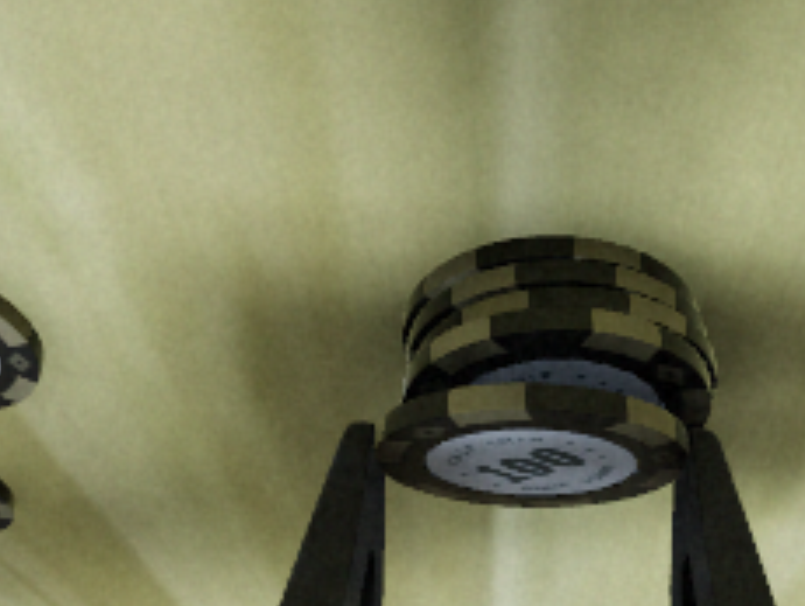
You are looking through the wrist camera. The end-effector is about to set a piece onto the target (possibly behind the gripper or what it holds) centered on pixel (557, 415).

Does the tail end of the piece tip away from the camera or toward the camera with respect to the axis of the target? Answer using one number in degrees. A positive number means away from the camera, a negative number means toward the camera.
8
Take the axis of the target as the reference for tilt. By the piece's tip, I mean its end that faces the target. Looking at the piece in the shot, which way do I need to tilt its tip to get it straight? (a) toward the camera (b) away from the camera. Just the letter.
b
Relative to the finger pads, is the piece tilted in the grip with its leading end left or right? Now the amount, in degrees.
Hard to tell from this view: probably between 13 degrees left and 19 degrees right. I'd look again from closer, or from another side.
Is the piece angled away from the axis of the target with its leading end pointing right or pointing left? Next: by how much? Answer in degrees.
right, 1 degree
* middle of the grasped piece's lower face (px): (531, 441)
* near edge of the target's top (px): (558, 328)
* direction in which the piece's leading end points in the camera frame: [0.03, -0.94, 0.33]
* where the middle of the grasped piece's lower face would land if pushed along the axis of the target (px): (531, 416)
